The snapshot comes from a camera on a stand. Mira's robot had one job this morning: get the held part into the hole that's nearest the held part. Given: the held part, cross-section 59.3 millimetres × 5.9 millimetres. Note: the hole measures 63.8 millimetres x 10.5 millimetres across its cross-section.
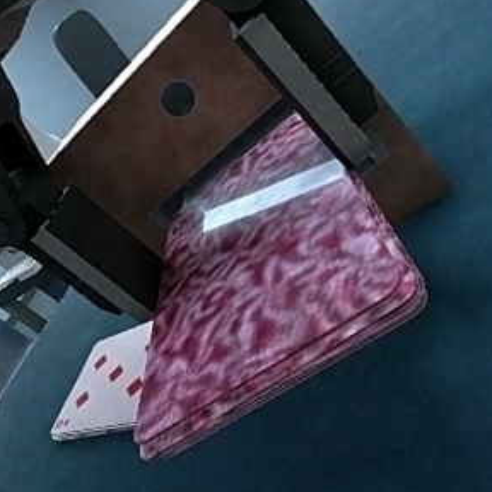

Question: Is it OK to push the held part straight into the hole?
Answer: No. Shift the held part 2.6 mm closer to the camera. Then push it straight in.
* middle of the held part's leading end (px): (240, 169)
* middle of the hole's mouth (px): (236, 158)
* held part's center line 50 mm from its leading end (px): (250, 258)
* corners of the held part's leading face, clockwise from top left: (172, 216), (305, 102), (318, 116), (184, 227)
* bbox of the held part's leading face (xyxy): [172, 102, 318, 227]
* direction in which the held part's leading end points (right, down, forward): [0.05, -0.52, 0.85]
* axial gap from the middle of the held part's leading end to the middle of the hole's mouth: 2.9 mm
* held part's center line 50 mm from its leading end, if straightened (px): (247, 259)
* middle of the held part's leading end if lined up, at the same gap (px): (236, 162)
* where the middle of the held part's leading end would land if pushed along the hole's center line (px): (240, 165)
